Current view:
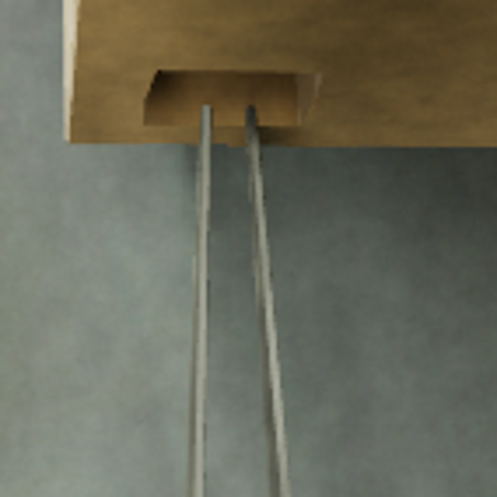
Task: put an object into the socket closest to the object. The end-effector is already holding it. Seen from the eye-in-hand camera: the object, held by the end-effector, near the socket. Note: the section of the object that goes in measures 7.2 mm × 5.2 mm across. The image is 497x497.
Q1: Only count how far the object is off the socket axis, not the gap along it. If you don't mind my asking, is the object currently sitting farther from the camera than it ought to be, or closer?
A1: closer

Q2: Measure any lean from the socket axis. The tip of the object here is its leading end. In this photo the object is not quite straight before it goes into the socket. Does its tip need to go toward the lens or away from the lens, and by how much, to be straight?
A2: Away from the lens, 7°

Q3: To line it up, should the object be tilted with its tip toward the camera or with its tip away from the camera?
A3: Tilt it 7° with its tip away from the camera.

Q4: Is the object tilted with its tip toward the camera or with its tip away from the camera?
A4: It's tilted 7° with its tip toward the camera.
